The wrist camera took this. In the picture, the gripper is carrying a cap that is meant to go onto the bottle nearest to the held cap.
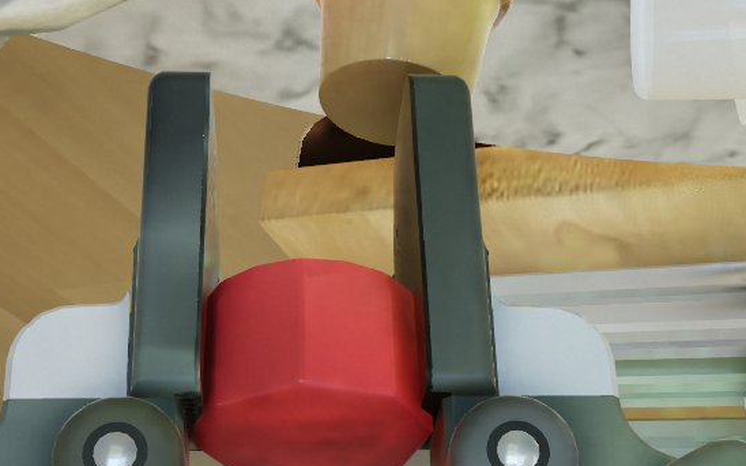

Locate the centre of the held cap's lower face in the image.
[310, 319]

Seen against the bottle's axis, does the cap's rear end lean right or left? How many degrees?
9° right

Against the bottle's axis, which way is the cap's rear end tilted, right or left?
right

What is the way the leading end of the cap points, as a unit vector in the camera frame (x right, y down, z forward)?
[-0.02, -0.83, 0.56]

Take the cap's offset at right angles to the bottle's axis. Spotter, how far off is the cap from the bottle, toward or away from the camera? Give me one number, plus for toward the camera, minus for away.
+1 mm

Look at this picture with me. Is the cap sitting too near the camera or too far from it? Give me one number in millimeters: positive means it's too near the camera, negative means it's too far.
+1 mm

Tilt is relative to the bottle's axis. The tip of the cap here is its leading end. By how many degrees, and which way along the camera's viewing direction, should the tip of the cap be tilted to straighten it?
8° toward the camera

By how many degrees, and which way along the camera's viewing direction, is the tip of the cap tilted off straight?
8° away from the camera

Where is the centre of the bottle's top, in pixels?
[393, 105]

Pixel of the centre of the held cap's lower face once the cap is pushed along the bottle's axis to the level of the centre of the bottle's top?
[347, 92]

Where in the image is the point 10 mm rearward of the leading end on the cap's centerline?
[311, 401]

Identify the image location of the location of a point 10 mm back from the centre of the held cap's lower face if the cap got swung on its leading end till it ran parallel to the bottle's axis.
[296, 405]
